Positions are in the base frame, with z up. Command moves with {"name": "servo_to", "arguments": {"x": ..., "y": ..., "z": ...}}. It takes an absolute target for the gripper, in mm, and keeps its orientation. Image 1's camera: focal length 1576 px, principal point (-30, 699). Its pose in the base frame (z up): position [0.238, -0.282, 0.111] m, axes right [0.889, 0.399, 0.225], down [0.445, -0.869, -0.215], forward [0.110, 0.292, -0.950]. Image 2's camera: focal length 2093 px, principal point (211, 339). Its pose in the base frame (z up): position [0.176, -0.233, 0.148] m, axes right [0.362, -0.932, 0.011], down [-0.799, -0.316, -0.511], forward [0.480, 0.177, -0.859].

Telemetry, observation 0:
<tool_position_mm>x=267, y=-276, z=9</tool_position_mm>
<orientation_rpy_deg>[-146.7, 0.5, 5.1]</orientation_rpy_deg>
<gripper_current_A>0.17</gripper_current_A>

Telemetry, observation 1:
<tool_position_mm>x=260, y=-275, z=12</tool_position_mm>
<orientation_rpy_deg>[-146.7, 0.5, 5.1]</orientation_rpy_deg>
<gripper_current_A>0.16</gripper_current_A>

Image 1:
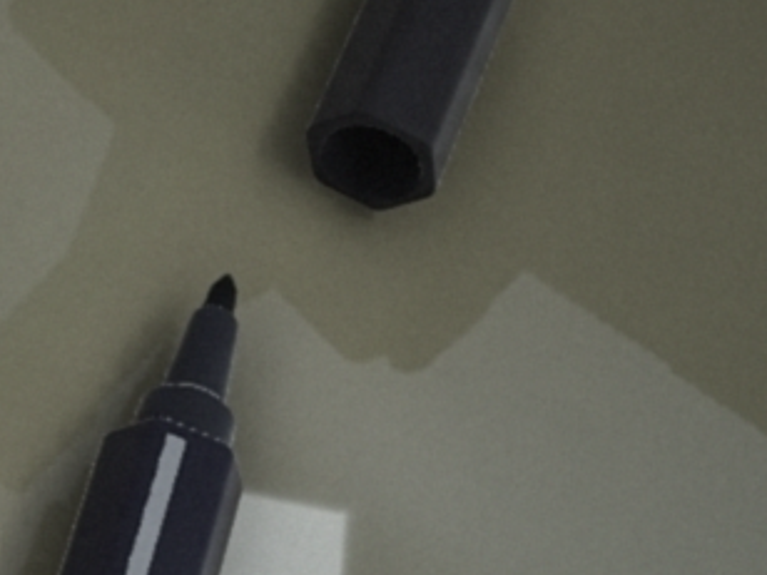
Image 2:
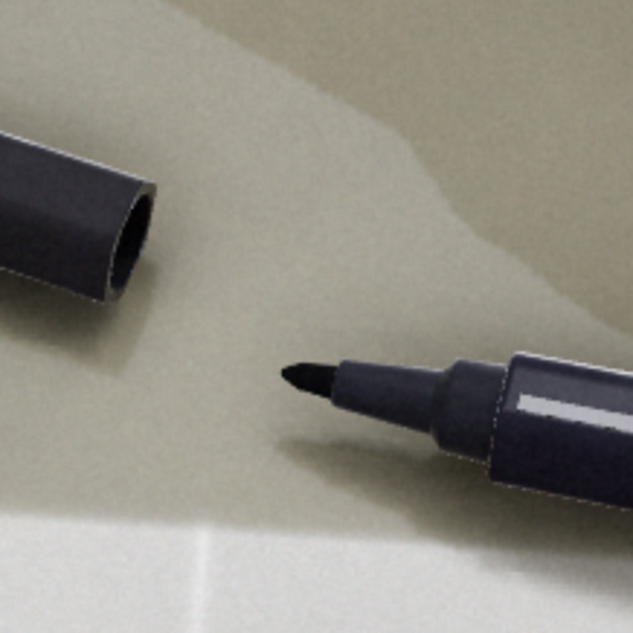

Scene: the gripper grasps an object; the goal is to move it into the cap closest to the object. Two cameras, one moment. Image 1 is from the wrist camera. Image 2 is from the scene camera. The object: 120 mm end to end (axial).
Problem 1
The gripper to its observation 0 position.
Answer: {"name": "servo_to", "arguments": {"x": 267, "y": -276, "z": 9}}
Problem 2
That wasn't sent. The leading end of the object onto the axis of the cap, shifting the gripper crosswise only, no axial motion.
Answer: {"name": "servo_to", "arguments": {"x": 267, "y": -275, "z": 12}}
